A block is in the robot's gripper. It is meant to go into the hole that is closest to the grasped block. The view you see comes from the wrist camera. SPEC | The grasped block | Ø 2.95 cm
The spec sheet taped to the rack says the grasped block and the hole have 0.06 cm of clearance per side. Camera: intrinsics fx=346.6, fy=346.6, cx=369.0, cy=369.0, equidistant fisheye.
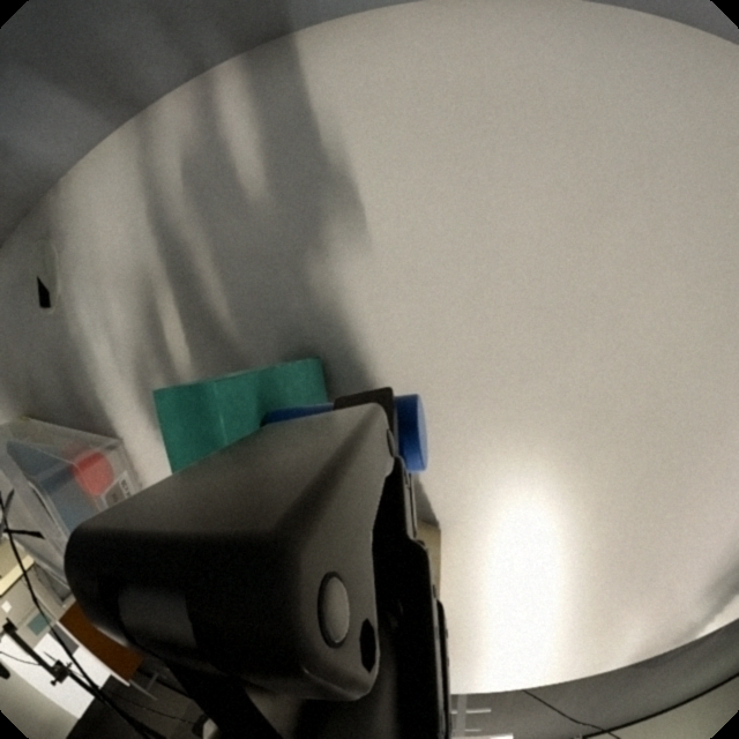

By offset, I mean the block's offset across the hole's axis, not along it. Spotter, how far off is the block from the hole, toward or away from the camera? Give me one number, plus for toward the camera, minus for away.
+2 mm
